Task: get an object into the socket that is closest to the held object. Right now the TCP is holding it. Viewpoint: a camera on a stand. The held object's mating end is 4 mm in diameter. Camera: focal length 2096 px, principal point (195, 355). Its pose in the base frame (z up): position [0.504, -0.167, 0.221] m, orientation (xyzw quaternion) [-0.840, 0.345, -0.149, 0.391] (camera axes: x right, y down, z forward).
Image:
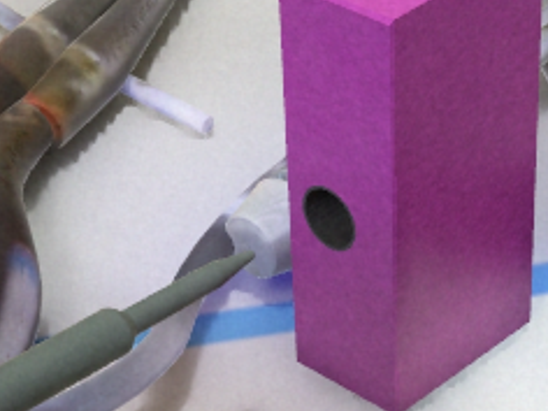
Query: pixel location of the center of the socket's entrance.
(328, 218)
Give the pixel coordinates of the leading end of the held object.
(252, 253)
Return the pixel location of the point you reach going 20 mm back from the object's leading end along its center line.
(152, 309)
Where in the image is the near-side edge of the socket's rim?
(345, 208)
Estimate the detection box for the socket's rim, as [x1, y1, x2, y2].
[305, 188, 352, 247]
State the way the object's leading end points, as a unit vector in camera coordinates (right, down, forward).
[0.73, -0.43, 0.53]
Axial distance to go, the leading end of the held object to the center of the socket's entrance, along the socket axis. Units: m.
0.0121 m
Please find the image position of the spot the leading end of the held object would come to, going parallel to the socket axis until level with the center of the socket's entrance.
(308, 218)
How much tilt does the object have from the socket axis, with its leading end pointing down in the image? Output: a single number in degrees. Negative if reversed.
2
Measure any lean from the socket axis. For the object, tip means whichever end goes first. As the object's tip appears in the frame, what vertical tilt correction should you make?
Tip tilted up
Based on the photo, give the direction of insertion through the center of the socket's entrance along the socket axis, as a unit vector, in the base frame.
[1.00, 0.00, 0.00]
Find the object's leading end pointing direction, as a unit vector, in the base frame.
[1.00, -0.02, -0.03]
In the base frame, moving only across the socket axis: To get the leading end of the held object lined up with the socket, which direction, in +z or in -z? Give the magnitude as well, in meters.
0.0022 m +z
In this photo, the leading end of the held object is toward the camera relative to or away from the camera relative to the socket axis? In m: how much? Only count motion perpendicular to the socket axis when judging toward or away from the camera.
0.0043 m away
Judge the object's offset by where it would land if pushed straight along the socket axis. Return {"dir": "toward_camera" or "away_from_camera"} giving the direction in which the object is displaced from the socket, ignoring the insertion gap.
{"dir": "away_from_camera"}
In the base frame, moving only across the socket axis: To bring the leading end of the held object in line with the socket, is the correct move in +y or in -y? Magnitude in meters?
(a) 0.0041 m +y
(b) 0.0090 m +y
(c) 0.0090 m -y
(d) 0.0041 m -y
d
